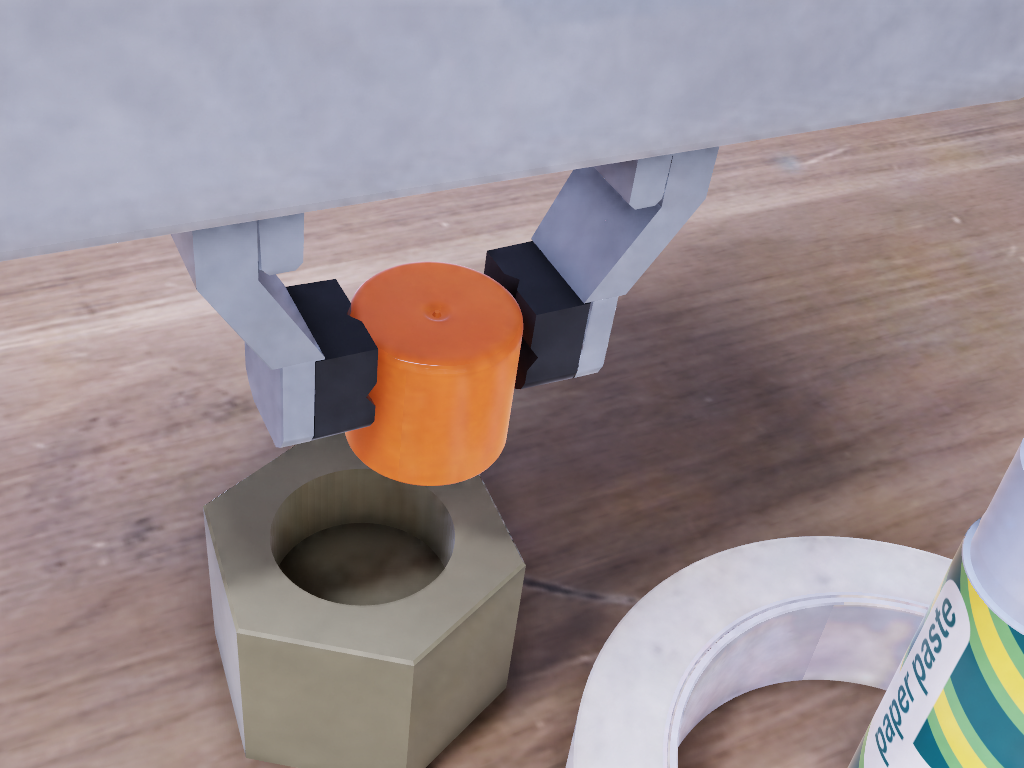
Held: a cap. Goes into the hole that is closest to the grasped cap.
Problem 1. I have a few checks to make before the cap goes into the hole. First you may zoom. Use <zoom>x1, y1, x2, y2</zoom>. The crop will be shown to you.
<zoom>160, 140, 650, 630</zoom>
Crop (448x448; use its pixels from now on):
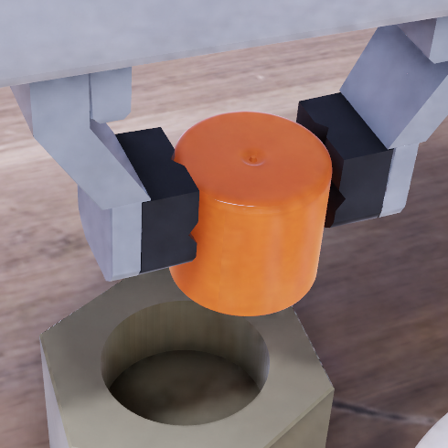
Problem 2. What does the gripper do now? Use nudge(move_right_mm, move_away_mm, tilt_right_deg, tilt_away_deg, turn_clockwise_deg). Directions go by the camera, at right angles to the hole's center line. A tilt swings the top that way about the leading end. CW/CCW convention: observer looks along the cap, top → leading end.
nudge(-9.7, -0.6, -1, 2, 0)
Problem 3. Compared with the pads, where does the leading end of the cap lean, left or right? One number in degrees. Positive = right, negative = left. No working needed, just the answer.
0
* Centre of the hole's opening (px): [185, 359]
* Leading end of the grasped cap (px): [243, 262]
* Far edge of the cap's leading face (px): [244, 212]
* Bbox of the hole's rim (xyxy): [100, 300, 269, 425]
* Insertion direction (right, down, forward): [-0.10, 0.76, 0.64]
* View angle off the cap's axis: 46°
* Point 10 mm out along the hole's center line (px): [187, 323]
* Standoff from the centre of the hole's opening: 25.4 mm
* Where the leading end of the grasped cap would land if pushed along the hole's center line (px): [236, 359]
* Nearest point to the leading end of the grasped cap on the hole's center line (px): [188, 261]
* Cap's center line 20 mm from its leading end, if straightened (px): [249, 173]
